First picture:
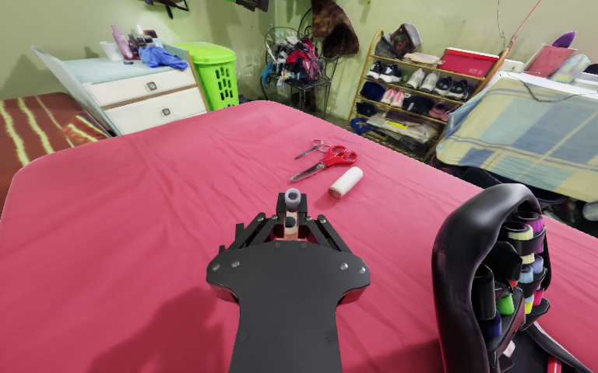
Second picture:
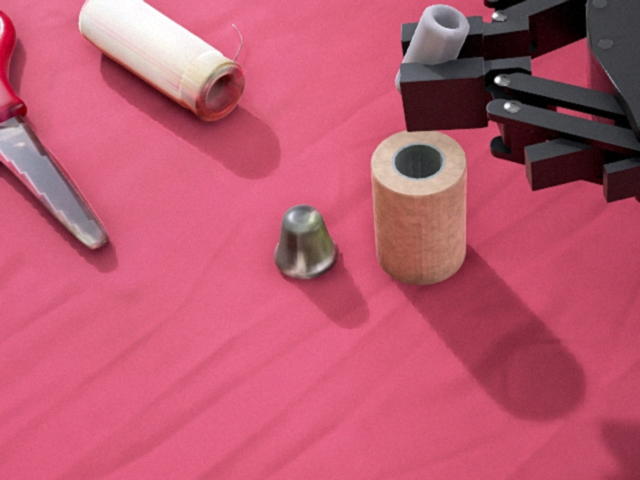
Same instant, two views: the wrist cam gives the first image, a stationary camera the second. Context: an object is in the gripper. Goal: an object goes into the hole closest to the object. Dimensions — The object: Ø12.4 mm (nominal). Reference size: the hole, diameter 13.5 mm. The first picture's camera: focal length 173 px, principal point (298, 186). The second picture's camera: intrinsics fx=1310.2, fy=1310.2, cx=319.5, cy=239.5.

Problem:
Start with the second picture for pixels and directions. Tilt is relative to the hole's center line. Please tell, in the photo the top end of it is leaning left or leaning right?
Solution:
right
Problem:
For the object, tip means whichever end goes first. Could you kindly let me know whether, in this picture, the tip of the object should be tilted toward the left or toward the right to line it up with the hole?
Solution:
The tip should be tilted toward the right.
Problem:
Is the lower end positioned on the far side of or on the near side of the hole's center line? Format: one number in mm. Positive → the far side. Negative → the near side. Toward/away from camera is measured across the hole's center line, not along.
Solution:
+2.5
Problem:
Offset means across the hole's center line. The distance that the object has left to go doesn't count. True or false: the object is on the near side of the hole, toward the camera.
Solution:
False
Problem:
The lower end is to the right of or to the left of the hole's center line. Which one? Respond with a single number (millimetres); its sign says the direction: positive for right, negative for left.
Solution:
-0.1
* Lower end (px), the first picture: (292, 206)
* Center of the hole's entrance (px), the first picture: (289, 221)
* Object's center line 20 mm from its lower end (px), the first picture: (292, 197)
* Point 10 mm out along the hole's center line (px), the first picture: (289, 215)
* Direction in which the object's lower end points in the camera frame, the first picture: [-0.05, 0.44, 0.90]
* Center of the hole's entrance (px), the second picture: (418, 161)
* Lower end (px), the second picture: (416, 89)
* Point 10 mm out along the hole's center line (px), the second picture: (417, 135)
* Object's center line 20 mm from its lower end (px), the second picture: (441, 33)
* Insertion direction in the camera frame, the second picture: [0.07, 0.67, 0.74]
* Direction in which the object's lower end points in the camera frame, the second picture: [-0.26, 0.63, 0.73]
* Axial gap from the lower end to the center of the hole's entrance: 24.4 mm
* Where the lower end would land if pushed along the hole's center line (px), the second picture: (418, 154)
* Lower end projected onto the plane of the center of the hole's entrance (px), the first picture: (291, 221)
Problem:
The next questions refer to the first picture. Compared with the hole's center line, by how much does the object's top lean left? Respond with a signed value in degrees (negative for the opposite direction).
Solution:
0
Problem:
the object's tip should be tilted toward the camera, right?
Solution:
yes
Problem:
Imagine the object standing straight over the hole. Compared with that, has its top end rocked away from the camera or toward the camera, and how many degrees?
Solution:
Toward the camera, 19 degrees.
